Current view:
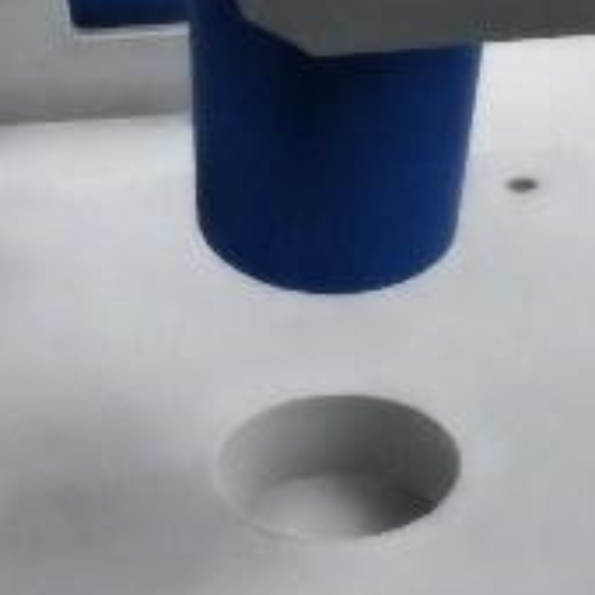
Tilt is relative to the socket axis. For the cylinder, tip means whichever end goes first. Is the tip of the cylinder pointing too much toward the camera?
No
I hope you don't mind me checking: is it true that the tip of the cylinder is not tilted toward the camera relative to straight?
Yes
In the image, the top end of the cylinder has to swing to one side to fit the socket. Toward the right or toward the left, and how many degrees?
Toward the left, 4°
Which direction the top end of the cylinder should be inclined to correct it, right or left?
It should be inclined to the left.
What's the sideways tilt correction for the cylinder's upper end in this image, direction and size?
Left, 4°
